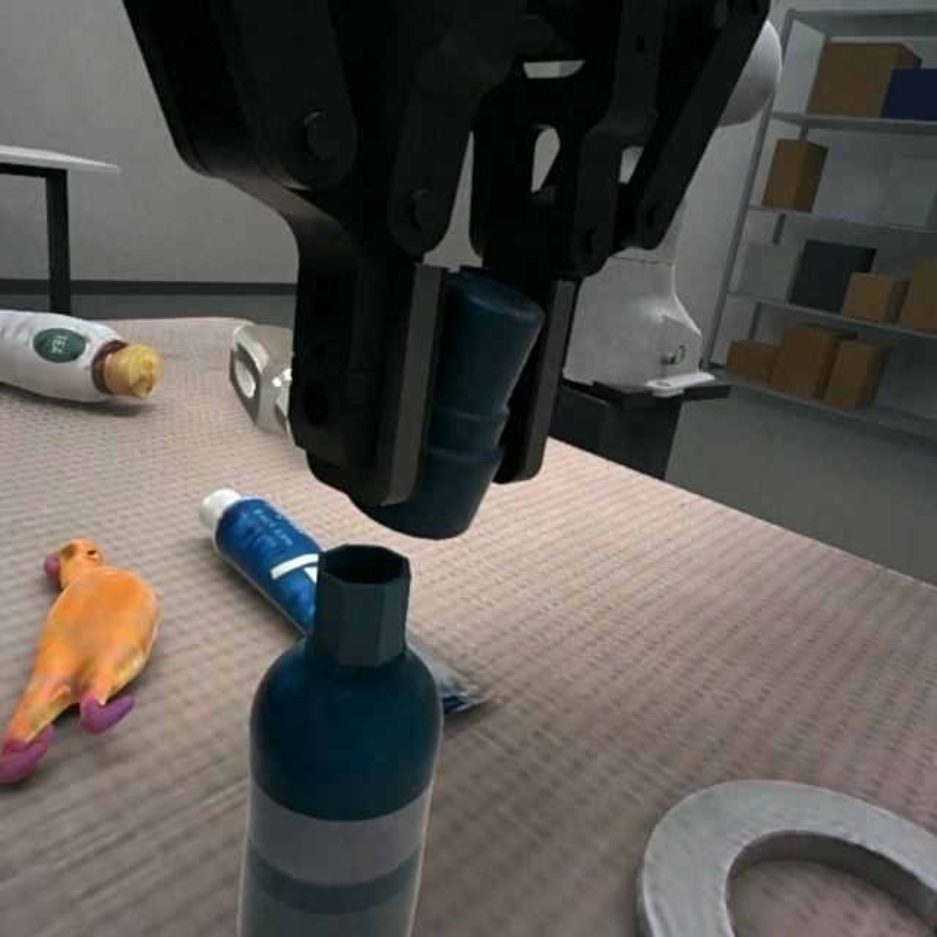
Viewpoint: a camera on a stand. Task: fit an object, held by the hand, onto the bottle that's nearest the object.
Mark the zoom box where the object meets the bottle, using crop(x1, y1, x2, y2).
crop(190, 190, 670, 670)
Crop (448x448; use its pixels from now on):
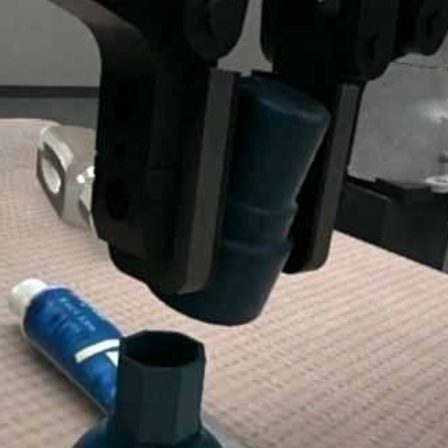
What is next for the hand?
Swing the object's tail end 12° left and 9° away from the camera, pivoting on its leading end. Move the object 7 mm left and 3 mm away from the camera. Then slide it straight on.
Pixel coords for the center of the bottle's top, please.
[162, 349]
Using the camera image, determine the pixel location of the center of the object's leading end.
[202, 290]
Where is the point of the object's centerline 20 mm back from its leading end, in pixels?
[236, 202]
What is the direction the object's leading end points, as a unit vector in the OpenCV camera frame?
[-0.35, 0.82, 0.45]
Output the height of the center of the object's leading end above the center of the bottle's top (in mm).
15
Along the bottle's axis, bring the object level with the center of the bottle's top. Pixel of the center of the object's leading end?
[194, 359]
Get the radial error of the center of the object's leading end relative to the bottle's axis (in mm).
7
